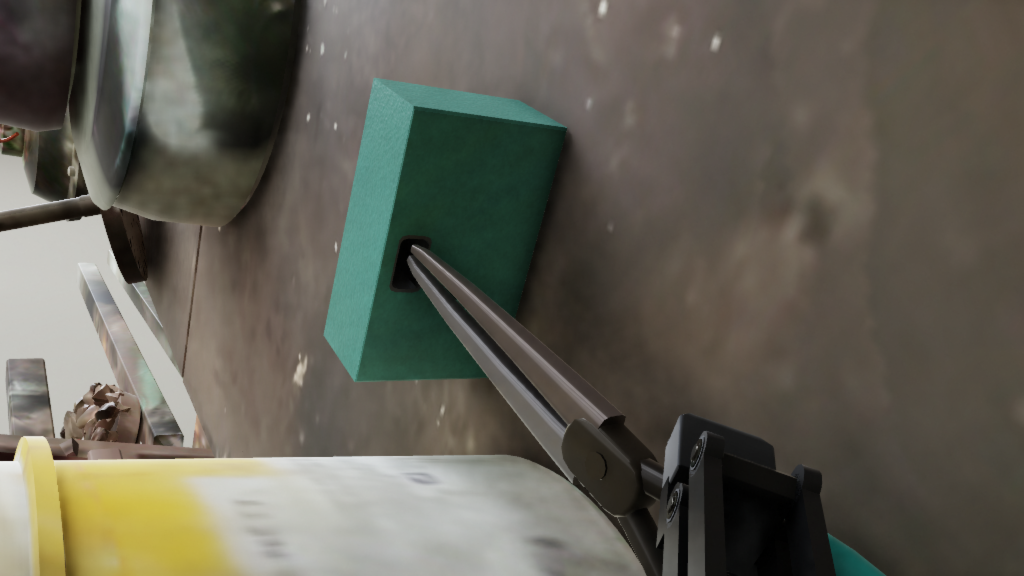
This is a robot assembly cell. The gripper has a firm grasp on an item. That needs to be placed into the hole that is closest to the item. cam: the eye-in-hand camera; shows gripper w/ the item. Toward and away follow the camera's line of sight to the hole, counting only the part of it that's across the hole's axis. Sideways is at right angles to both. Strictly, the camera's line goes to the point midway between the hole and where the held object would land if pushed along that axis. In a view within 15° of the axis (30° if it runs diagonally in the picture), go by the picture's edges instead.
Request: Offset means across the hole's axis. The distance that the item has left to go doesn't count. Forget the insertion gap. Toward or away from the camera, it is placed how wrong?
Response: Too much toward the camera
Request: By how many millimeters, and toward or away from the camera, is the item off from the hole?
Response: 5 mm toward the camera.
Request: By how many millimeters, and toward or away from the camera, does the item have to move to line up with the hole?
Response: 5 mm away from the camera.
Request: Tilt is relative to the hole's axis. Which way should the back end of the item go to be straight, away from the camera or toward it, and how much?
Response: Toward the camera, 12.1 degrees.
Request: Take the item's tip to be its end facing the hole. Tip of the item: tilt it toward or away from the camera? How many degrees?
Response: Away, 12.1°
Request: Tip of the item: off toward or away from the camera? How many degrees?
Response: Toward, 12.1°
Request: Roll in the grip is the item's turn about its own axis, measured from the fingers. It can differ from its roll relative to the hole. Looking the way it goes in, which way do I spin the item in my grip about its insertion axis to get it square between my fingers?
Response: Counterclockwise
